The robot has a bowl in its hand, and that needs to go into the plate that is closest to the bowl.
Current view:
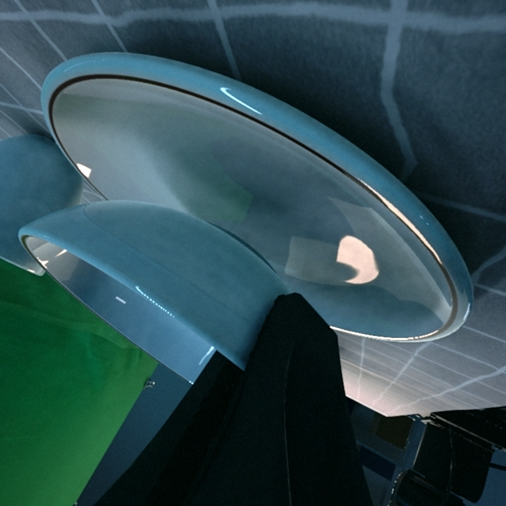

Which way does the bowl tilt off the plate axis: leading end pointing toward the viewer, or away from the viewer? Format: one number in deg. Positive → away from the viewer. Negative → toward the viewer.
10
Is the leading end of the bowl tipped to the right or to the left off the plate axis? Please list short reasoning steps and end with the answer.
Leading end at (228, 265)
30 mm back along its center line: (187, 320)
If it were straight, that would be at (194, 326)
The difference has a component of 8.3 px to the left
At about 2.44 px/mm, that's 8.3 / 2.44 = 3.4 mm
Its back end leans asin(3.4 / 30) = 7° that way, so its leading end points to the right
So: Right
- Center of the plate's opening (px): (238, 248)
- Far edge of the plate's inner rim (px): (221, 278)
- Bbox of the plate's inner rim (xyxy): [55, 82, 450, 336]
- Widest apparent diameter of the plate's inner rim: 442 px
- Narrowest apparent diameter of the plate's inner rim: 150 px
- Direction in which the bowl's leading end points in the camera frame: [0.51, -0.72, 0.47]
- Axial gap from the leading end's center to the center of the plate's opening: 9.2 mm
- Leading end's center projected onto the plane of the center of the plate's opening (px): (238, 247)
